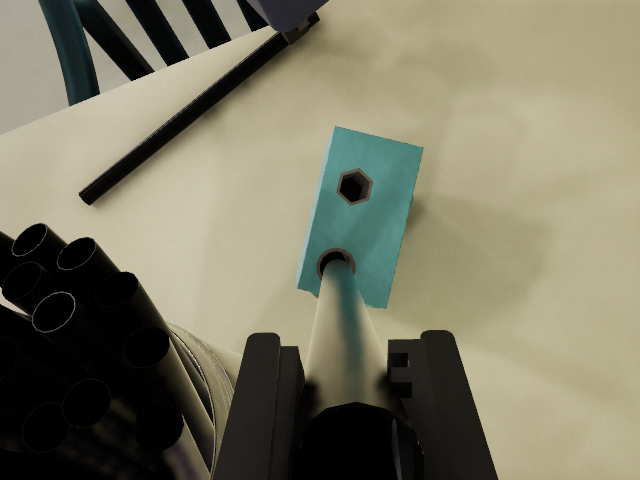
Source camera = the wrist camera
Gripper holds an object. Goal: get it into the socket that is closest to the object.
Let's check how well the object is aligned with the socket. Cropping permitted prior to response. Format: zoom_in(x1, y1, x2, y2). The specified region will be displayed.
zoom_in(280, 210, 380, 310)
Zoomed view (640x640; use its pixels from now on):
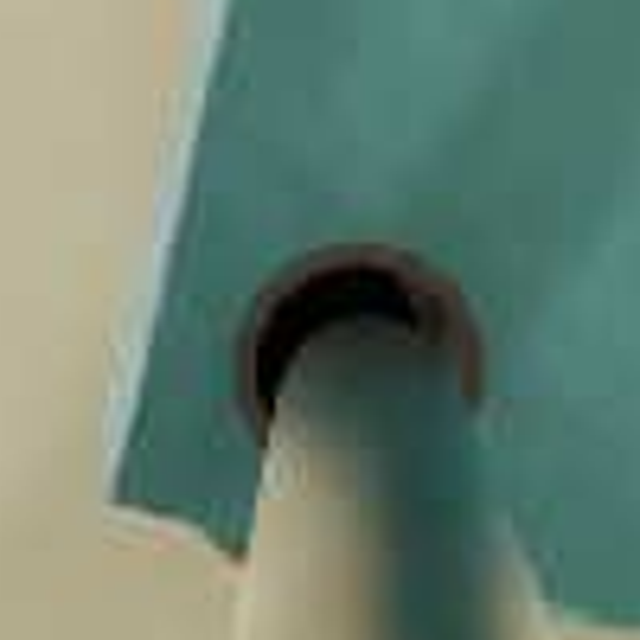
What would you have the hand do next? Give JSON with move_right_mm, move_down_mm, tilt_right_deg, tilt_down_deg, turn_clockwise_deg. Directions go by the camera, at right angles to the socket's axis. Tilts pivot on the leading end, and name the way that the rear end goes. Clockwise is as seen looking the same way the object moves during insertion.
{"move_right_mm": -0.4, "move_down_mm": -2.1, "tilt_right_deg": 4, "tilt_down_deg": -1, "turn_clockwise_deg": 0}
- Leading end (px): [368, 405]
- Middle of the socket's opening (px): [358, 368]
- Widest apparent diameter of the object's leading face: 181 px
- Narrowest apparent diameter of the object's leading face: 176 px
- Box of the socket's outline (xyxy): [256, 263, 461, 473]
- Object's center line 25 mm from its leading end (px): [372, 441]
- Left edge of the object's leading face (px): [278, 404]
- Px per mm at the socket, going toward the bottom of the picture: 15.4
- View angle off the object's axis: 5 deg
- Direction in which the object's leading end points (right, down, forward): [0.02, -0.03, 1.00]
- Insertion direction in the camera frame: [-0.06, -0.01, 1.00]
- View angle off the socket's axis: 6 deg
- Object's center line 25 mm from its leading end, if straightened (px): [405, 434]
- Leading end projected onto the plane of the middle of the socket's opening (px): [364, 401]
